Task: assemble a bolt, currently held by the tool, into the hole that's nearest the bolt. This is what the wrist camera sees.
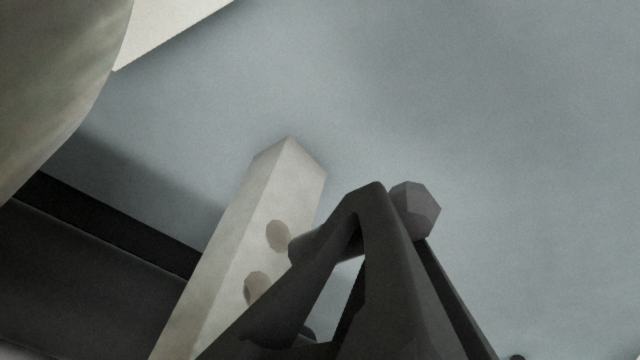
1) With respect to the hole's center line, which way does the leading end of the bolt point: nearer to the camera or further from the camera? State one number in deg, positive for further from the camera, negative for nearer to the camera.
-3
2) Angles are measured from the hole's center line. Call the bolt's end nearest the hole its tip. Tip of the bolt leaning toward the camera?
Yes
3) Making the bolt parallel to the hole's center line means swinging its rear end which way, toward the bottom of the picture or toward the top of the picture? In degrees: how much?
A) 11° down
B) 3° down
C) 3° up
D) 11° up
B
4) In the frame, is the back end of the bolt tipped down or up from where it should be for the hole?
up
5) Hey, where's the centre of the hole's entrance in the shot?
(258,290)
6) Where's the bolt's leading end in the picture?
(301,256)
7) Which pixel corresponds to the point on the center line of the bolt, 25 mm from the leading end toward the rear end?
(352,235)
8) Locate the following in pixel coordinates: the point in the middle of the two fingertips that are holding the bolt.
(380,207)
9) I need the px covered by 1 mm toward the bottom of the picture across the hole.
2.3
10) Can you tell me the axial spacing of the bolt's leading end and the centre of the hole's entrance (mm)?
31
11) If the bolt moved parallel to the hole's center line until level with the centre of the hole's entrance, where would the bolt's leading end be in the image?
(251,272)
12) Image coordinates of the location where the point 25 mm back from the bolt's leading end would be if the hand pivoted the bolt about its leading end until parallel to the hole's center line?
(351,239)
